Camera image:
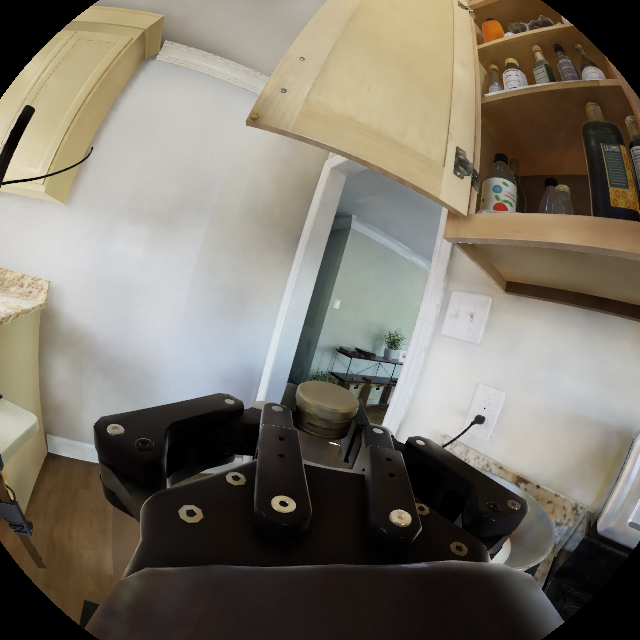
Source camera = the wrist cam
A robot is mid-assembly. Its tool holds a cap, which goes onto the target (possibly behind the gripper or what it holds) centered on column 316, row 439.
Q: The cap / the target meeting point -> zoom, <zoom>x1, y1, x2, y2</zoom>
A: <zoom>250, 370, 350, 470</zoom>
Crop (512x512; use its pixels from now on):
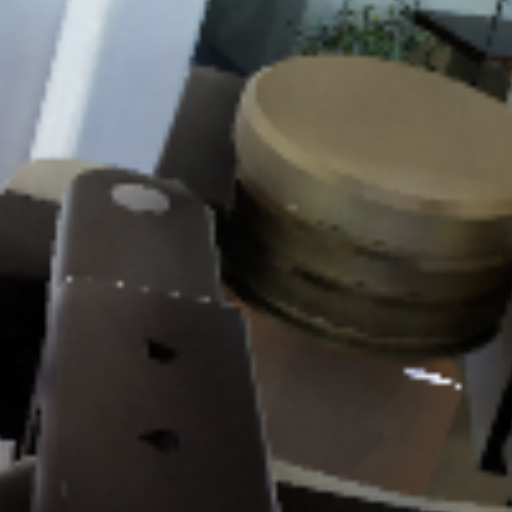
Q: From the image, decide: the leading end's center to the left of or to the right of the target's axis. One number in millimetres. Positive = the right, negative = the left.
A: -0.8
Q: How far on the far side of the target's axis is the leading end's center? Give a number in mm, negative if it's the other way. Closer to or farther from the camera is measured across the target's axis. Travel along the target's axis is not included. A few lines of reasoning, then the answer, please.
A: Leading end at (359, 269), target at (339, 355)
Gap along the axis ≈ 8.0 mm
Pushed straight on, it lands at (337, 337)
Its miss has a component of 16.7 px further from the camera
Scale that way ≈ 4.51 px/mm
Offset = 16.7 / 4.51 = 3.7 mm
Final answer: 3.7
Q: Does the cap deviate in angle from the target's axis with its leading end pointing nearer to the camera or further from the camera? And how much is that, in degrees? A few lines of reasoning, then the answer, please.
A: Leading end at (359, 269)
10 mm back along its center line: (386, 184)
If it were straight, that would be at (388, 180)
The difference has a component of 4.0 px nearer to the camera
At about 3.54 px/mm, that's 4.0 / 3.54 = 1.1 mm
Its back end leans asin(1.1 / 10) = 6° that way, so its leading end points further from the camera
Final answer: 6 degrees further
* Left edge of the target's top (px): (217, 316)
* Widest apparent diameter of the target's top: 254 px
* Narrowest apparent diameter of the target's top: 115 px
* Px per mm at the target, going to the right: 10.2
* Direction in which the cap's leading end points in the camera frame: [-0.25, 0.95, 0.16]
